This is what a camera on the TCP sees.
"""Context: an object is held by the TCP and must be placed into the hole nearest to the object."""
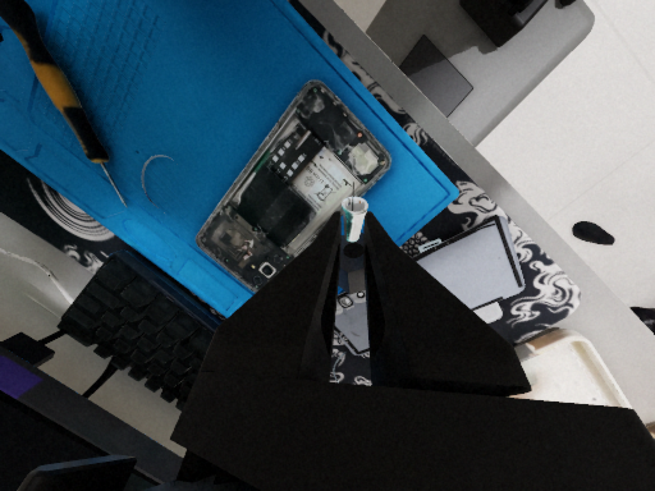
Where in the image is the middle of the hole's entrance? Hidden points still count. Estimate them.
(353, 250)

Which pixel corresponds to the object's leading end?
(351, 237)

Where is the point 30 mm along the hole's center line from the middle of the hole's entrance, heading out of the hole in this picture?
(351, 211)

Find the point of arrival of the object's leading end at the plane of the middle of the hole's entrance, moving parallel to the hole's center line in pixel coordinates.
(353, 258)

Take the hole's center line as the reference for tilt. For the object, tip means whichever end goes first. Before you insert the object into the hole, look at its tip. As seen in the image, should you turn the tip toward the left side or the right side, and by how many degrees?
The right side, 5 degrees

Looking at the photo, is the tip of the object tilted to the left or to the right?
To the left.

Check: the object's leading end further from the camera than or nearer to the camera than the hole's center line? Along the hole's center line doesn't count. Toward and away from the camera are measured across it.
nearer

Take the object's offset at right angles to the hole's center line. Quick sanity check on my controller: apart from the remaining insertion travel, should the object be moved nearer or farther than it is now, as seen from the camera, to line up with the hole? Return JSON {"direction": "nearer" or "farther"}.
{"direction": "farther"}
